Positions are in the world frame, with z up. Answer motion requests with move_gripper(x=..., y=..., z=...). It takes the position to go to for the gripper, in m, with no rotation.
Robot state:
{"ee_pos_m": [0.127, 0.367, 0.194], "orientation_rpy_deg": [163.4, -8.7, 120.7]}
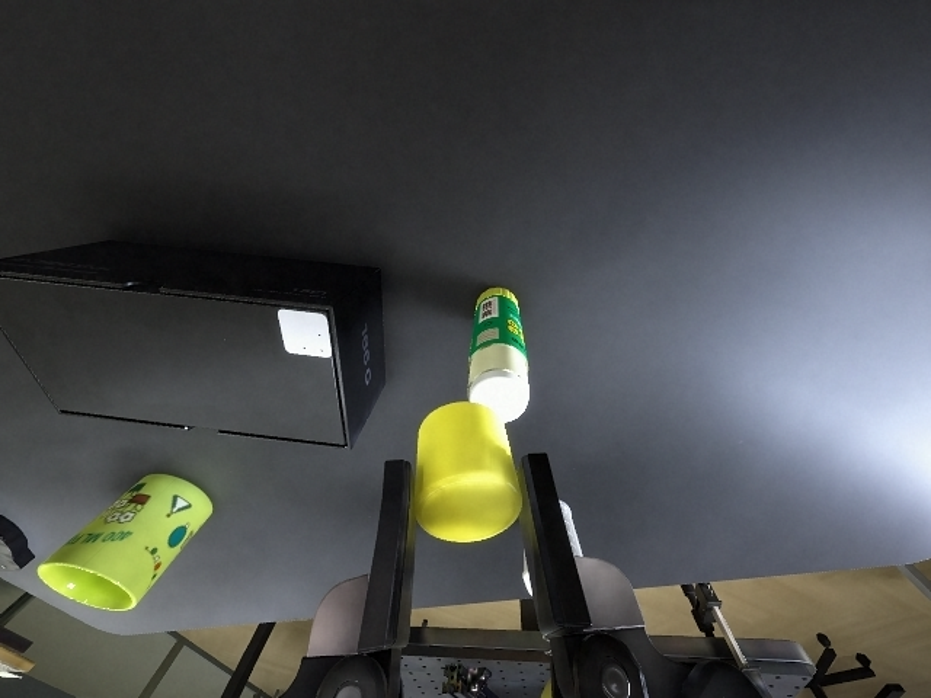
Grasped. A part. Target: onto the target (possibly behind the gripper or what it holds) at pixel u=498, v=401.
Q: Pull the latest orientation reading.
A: [163.4, -8.7, 120.7]

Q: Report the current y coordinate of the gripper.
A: 0.367
